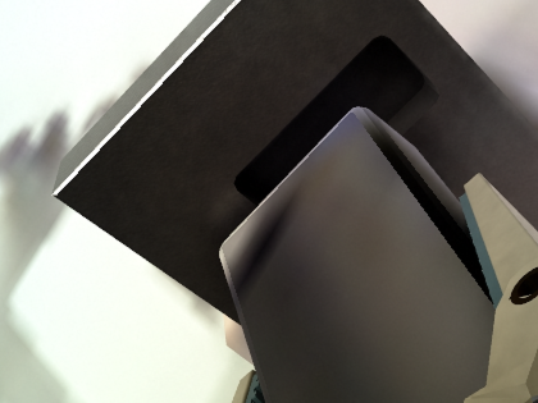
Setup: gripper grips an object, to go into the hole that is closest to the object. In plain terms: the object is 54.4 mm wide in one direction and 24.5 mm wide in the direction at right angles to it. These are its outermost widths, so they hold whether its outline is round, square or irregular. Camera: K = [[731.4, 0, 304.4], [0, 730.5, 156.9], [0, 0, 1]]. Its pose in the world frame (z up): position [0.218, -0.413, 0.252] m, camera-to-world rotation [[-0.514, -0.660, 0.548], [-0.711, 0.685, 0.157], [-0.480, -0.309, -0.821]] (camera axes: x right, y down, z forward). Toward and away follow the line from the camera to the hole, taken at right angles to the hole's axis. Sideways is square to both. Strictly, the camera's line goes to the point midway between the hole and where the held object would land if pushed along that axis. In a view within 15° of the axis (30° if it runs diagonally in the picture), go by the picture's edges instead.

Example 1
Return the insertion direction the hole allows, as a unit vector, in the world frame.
[0.85, 0.00, -0.52]

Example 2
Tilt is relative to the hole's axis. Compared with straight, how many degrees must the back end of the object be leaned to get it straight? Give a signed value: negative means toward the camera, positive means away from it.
-10°

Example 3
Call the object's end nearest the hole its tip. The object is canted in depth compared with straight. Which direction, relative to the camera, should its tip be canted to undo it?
Away from the camera

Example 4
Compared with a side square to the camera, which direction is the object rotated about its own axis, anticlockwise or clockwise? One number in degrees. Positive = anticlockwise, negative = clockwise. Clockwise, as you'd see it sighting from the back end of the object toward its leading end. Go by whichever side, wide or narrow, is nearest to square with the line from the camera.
+22

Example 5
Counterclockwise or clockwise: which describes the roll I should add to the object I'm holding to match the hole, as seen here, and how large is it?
Clockwise, 3°.

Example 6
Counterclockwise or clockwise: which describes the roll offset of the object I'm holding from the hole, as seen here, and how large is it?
Counterclockwise, 3°.

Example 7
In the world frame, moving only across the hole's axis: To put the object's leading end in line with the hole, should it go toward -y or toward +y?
-y

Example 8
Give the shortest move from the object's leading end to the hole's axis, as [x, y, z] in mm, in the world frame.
[2.8, -14.5, 4.7]

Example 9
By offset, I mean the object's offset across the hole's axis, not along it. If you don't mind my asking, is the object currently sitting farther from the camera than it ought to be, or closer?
farther

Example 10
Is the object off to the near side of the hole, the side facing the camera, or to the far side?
far

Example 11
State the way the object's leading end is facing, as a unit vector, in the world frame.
[0.93, -0.03, -0.35]

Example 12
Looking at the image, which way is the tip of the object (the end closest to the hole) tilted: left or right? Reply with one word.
left

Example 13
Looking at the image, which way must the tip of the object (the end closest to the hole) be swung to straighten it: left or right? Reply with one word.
right

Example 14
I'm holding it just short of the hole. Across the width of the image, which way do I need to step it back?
To the right.

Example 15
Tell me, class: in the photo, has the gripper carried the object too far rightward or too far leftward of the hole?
It has carried it too far leftward.

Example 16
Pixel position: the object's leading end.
(314, 196)

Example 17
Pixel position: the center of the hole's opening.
(336, 139)

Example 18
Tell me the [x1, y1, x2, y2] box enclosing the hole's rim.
[228, 29, 444, 237]

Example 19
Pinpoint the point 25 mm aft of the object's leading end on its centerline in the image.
(346, 256)

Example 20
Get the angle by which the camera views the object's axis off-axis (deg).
40

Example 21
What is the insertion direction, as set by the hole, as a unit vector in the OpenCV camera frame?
[-0.19, -0.40, 0.90]

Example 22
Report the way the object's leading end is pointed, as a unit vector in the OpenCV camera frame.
[-0.29, -0.52, 0.80]

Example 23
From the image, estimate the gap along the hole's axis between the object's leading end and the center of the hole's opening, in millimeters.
4.0

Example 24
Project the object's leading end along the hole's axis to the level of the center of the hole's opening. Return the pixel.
(311, 189)
